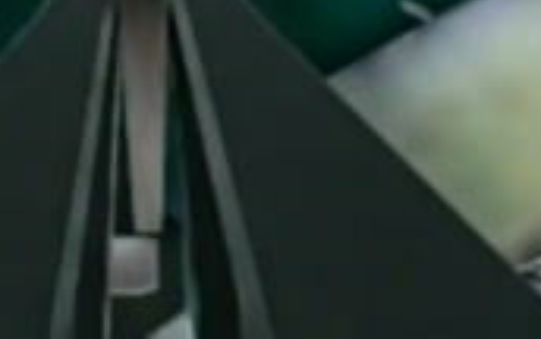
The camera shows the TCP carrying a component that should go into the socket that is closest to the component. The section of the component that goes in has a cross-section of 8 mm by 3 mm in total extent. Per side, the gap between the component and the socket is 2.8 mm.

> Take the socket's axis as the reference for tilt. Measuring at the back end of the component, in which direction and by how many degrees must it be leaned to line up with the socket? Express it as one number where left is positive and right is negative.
+4°
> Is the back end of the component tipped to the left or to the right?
right
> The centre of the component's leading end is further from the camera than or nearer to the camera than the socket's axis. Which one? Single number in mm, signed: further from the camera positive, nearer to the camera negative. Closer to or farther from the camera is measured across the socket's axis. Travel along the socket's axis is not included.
+2.9
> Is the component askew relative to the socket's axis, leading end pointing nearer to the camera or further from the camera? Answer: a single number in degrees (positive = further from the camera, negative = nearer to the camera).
-5
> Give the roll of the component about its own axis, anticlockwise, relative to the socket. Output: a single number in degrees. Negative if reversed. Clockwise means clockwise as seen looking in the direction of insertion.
+2
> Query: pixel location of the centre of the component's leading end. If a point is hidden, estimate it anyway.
(148, 228)
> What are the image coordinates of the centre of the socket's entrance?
(117, 263)
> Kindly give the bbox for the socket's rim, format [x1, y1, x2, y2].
[79, 238, 152, 290]
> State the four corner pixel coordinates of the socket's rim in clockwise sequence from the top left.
(84, 239), (152, 238), (152, 289), (79, 290)
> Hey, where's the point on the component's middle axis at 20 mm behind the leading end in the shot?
(146, 141)
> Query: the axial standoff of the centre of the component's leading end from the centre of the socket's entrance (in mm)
3.3
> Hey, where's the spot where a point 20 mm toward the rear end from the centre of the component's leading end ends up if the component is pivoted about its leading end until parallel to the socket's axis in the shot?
(139, 150)
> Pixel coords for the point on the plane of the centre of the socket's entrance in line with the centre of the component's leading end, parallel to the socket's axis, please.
(149, 240)
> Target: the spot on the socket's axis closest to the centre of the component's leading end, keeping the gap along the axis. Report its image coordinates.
(115, 251)
